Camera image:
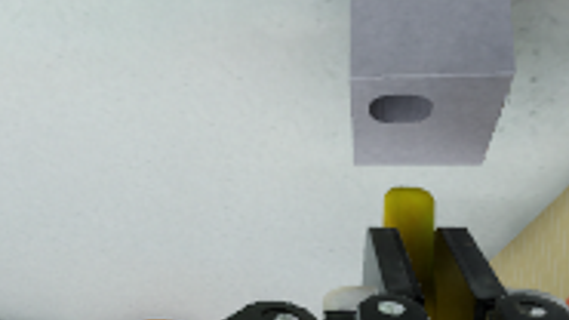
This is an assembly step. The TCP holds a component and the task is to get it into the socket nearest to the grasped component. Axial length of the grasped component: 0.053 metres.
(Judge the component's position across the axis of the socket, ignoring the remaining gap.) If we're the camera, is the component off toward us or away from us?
toward us
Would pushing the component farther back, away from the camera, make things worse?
No
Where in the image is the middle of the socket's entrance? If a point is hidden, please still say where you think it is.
(400, 109)
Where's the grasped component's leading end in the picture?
(409, 191)
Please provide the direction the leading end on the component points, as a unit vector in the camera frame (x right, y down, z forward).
[0.09, -0.93, 0.35]
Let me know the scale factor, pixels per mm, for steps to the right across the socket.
3.8
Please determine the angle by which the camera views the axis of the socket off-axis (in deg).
62
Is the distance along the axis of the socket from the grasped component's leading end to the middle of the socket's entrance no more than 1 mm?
no
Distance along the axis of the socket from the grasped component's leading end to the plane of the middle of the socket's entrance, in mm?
25.9 mm
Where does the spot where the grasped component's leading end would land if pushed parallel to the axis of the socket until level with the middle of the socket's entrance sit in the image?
(407, 98)
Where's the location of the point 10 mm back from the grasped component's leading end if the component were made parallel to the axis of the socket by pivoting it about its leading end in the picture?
(409, 229)
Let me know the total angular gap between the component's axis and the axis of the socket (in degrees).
1
